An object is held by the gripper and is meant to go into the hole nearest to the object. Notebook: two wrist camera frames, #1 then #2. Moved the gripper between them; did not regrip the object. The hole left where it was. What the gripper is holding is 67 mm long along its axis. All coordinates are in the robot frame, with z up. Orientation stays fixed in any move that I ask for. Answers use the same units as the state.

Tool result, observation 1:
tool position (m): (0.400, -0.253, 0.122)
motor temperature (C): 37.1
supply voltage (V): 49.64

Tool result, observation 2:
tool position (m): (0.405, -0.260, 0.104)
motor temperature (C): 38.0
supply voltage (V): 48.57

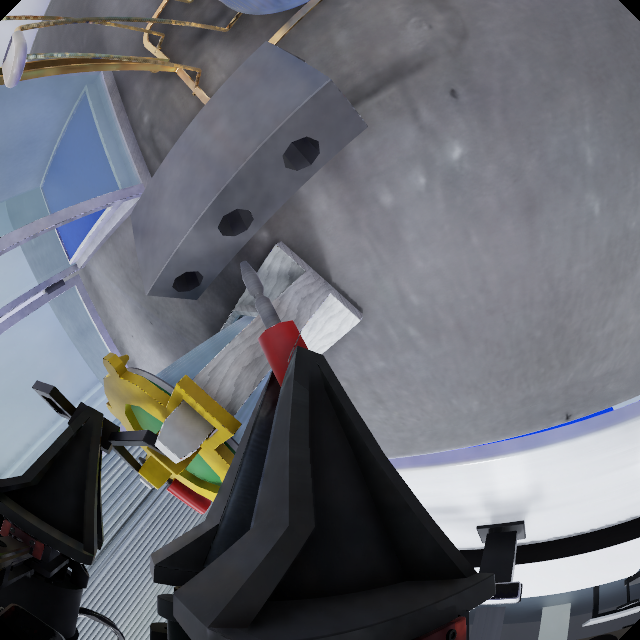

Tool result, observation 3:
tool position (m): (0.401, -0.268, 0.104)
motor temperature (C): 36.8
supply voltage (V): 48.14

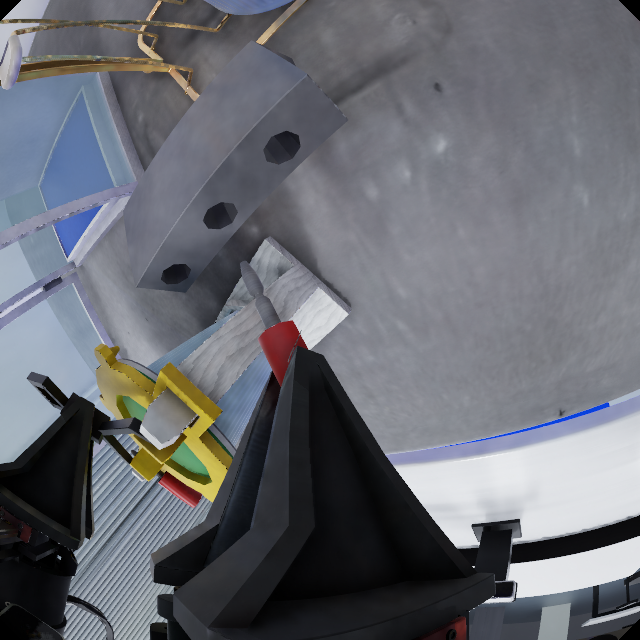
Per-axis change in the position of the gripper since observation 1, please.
(0.001, -0.015, -0.018)
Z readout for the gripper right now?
0.104 m
